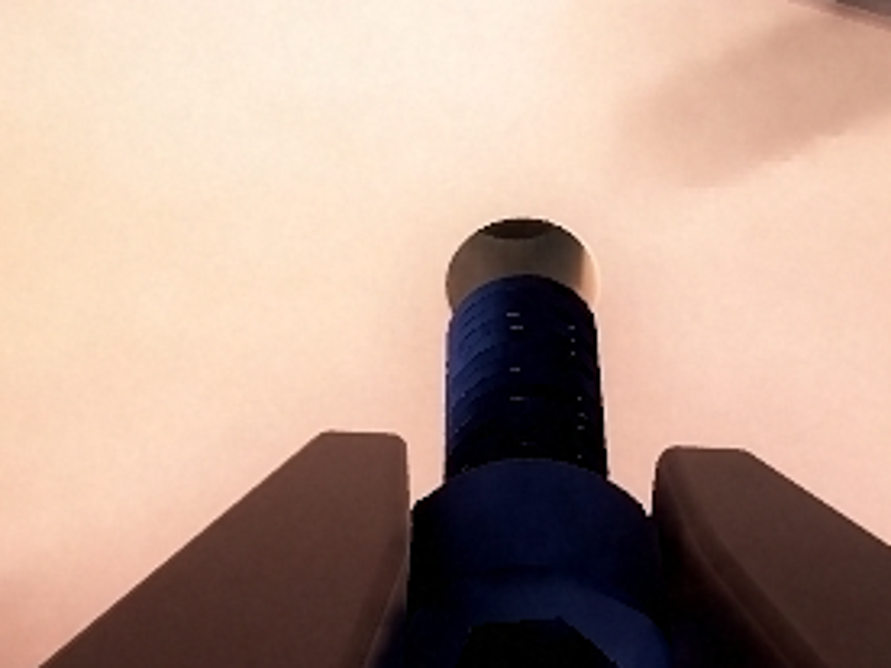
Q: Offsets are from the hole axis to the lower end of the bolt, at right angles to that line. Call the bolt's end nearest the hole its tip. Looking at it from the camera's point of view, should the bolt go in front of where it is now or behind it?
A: behind
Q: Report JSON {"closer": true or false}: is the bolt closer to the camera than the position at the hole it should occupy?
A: {"closer": true}
